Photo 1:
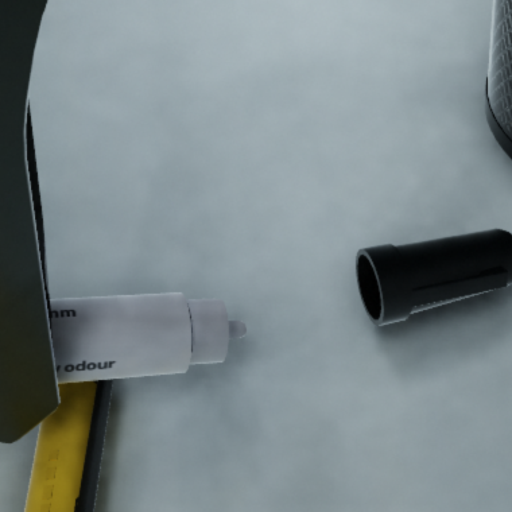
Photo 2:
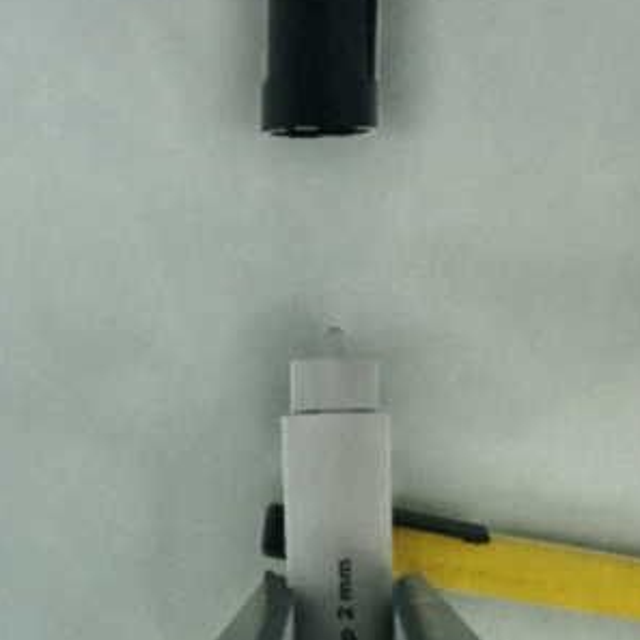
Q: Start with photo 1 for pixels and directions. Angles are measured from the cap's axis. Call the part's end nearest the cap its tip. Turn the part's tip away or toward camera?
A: toward
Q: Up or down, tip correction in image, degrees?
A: Up 9°
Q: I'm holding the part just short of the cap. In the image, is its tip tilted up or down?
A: Down
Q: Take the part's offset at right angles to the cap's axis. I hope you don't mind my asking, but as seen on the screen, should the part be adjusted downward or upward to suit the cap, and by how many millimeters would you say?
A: Upward, 2.6 mm
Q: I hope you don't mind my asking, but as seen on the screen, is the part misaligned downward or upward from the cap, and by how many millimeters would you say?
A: Downward, 2.6 mm
